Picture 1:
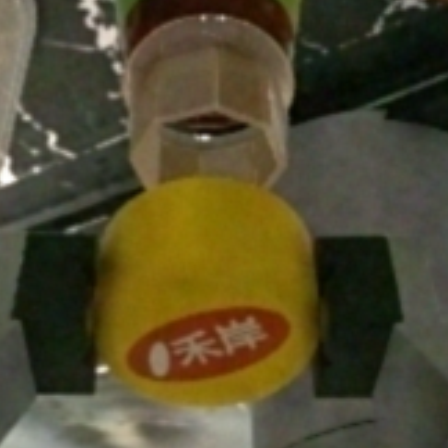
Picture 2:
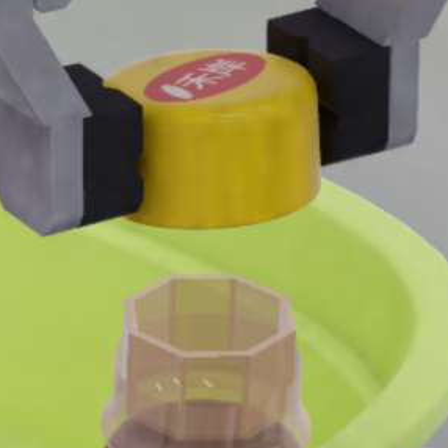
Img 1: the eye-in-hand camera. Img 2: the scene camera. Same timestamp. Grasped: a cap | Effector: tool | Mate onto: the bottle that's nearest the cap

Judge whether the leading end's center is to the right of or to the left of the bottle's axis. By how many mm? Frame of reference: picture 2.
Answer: left, 0.3 mm

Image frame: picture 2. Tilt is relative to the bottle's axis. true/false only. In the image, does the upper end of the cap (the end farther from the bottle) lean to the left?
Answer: true

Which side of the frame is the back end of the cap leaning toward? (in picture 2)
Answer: Left

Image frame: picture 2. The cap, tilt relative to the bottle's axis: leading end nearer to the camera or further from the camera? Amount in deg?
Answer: nearer, 8°

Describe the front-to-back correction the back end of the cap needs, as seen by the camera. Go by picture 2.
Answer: Leaning toward the camera

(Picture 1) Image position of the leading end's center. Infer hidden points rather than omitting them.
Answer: [205, 259]

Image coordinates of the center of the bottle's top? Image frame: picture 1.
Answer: [207, 162]

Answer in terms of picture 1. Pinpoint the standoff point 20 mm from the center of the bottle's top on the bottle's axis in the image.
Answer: [207, 261]

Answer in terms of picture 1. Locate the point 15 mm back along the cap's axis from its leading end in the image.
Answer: [206, 335]

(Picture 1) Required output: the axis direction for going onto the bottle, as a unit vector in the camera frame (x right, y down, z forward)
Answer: [0.03, -0.64, 0.77]

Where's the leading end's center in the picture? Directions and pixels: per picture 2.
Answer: [210, 192]

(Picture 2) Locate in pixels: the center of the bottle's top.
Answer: [208, 314]

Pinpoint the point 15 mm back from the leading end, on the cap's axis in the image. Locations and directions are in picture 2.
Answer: [205, 91]

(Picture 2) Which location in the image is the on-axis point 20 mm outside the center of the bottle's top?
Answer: [212, 190]

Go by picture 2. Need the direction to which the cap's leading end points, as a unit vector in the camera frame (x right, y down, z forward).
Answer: [0.05, 0.93, 0.36]

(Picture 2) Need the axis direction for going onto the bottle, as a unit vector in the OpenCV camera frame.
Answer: [-0.03, 0.87, 0.50]

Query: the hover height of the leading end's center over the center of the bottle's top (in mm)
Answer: 19.7 mm

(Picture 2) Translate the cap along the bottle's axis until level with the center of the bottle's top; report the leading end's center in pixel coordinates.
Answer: [206, 314]

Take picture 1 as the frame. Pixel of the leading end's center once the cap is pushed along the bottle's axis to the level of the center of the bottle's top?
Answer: [206, 162]
